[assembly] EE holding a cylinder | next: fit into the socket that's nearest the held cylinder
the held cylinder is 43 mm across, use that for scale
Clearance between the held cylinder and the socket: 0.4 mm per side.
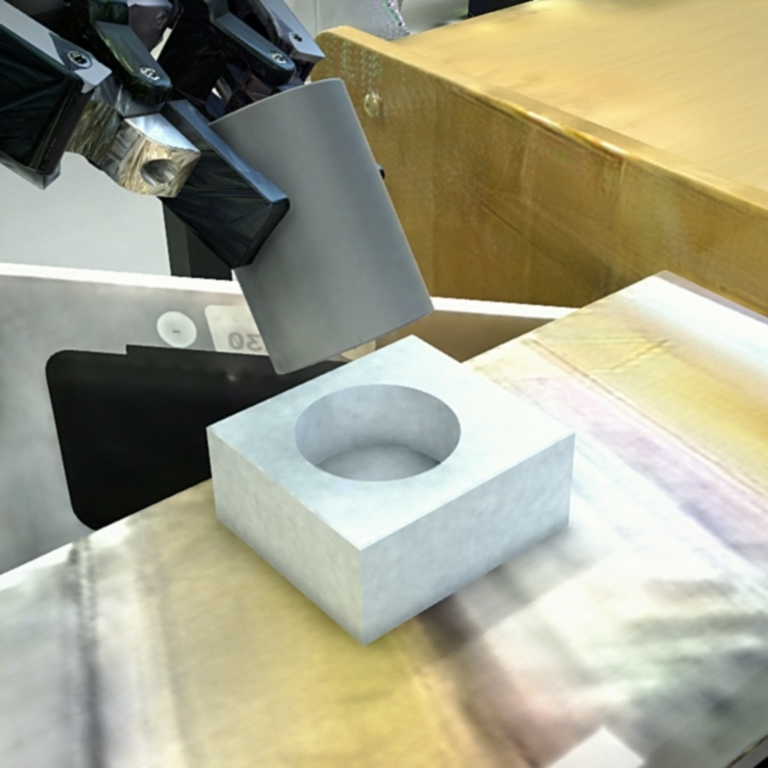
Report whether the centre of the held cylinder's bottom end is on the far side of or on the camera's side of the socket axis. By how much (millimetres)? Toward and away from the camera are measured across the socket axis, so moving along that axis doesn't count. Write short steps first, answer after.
Lower end at [356, 342], socket at [377, 430]
Gap along the axis ≈ 26.2 mm
Pushed straight in, it lands at [359, 426]
Its miss has a component of 3.9 px away from the camera
Scale that way ≈ 2.21 px/mm
Offset = 3.9 / 2.21 = 1.8 mm
Final answer: 1.8 mm to the far side
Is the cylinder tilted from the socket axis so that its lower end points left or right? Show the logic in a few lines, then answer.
Lower end at [356, 342]
50 mm back along its center line: [279, 155]
If it were straight, that would be at [349, 157]
The difference has a component of 73.0 px left
At about 4.18 px/mm, that's 73.0 / 4.18 = 17.5 mm
Its tail end leans asin(17.5 / 50) = 20° that way, so its lower end points right
Final answer: Right
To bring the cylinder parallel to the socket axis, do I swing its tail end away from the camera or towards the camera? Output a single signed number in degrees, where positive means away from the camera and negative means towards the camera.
-28
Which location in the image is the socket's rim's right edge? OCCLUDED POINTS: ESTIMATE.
[460, 427]
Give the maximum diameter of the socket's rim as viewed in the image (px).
167
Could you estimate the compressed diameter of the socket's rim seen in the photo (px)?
97
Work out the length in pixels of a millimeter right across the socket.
3.8
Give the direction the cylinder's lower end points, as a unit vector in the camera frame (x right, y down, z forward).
[0.38, 0.92, 0.10]
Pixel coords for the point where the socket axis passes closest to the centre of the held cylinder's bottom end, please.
[374, 345]
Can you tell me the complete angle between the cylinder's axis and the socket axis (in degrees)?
34
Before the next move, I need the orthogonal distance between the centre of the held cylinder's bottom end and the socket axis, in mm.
5.0
